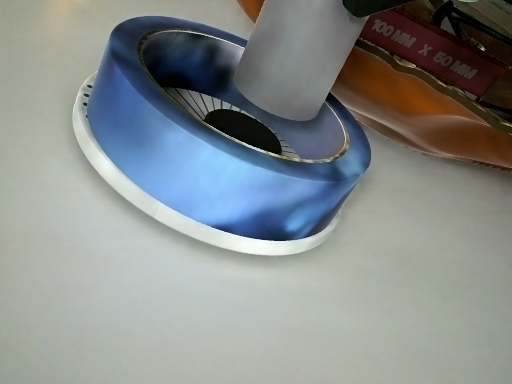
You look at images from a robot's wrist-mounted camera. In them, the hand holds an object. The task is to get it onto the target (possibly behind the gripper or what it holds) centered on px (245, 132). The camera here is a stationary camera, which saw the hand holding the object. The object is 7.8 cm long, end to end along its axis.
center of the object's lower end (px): (276, 93)
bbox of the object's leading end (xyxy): [233, 68, 317, 120]
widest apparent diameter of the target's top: 85 px
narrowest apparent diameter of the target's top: 37 px
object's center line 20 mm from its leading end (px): (300, 41)
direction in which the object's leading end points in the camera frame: [-0.37, 0.74, 0.56]
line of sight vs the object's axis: 66°
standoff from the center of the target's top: 16.1 mm
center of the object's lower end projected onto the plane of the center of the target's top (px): (256, 131)

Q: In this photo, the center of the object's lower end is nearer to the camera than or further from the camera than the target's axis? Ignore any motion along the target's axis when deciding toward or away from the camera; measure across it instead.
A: further

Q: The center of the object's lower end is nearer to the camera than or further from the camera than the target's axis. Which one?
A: further

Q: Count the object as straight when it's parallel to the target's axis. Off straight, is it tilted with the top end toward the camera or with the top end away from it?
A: Top toward

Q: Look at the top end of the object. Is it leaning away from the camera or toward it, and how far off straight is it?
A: Toward the camera, 4 degrees
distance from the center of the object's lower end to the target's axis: 5.9 mm
